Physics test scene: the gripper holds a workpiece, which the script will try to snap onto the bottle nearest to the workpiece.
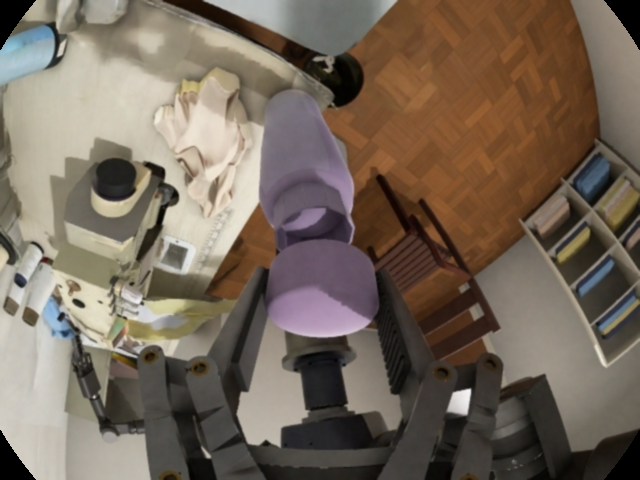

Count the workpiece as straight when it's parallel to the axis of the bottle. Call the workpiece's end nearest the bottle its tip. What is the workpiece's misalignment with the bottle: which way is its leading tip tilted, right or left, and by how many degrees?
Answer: Right, 9 degrees
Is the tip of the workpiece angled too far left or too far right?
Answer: Too far right
